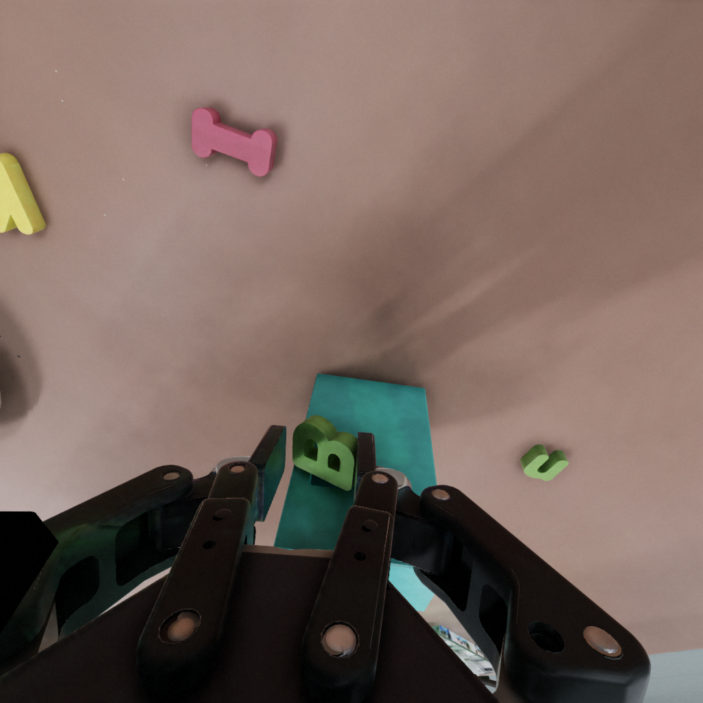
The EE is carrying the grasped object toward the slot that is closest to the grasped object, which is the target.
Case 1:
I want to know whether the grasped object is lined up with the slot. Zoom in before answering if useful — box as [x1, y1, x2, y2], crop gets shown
[220, 350, 400, 530]
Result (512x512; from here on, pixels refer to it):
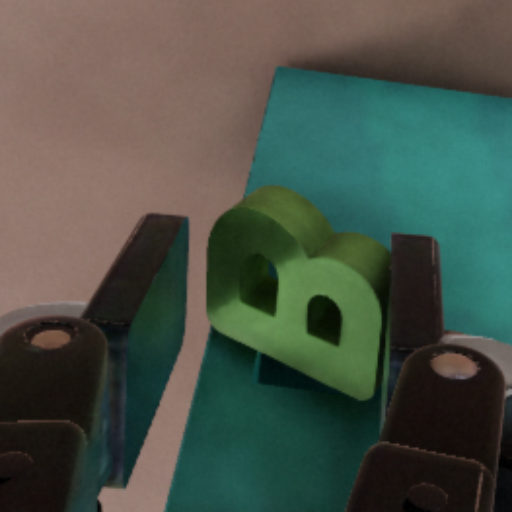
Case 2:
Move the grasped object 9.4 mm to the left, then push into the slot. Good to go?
Not yet. That move goes the wrong way. Tilt the grasped object's tail end 15 degrees toward the viewer, pivoting on its leading end. Roll it 25 degrees anticlockwise, as seen from its tail end. Move the grasped object 9.4 mm to the right. Then slide it straight in.
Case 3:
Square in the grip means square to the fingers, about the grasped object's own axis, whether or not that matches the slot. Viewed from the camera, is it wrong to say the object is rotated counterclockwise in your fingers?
Yes
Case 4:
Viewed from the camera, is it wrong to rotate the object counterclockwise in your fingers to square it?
No
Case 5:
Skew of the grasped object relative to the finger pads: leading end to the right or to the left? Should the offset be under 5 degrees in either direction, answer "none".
none
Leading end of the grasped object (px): [298, 350]
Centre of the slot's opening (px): [355, 371]
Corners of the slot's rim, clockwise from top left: [260, 333], [456, 360], [455, 411], [251, 382]
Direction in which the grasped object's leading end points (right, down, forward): [-0.11, 0.92, 0.37]
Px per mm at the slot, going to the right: 6.3
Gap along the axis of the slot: 3.7 mm
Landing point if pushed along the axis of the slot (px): [297, 364]
